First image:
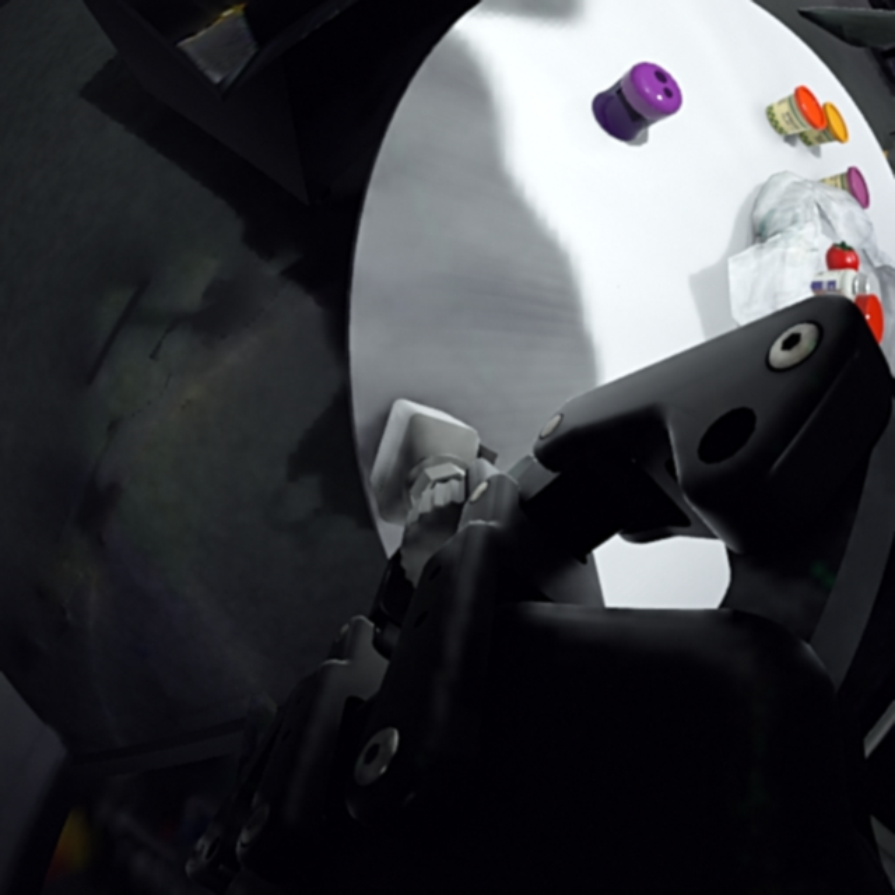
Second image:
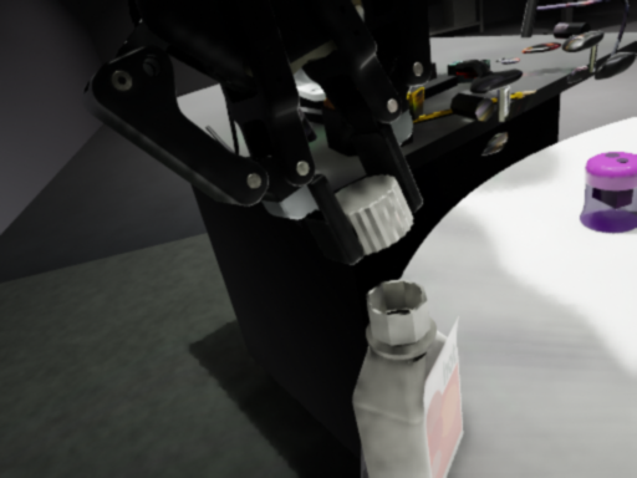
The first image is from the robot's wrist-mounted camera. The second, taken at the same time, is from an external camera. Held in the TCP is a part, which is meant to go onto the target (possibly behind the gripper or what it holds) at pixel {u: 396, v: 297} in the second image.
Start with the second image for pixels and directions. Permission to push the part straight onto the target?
No. Swing the part's tail end 15° to the right and 3° nearer to the camera, pivoting on its leading end. Move the part 4.6 mm to the right and 4.8 mm nearer to the camera. Then push it straight on.
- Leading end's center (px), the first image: (459, 530)
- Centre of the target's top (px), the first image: (452, 508)
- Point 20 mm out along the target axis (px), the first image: (467, 528)
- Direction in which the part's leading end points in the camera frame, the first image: [0.03, -0.21, 0.98]
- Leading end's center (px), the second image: (375, 232)
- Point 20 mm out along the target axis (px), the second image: (390, 258)
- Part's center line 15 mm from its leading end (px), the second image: (361, 202)
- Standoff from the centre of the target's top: 30.8 mm
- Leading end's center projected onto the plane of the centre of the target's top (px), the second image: (384, 292)
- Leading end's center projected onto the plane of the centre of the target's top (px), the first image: (438, 499)
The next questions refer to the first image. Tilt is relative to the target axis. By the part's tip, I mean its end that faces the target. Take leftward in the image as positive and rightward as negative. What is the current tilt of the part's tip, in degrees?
-15°
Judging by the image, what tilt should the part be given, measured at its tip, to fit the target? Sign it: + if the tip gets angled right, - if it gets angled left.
-15°
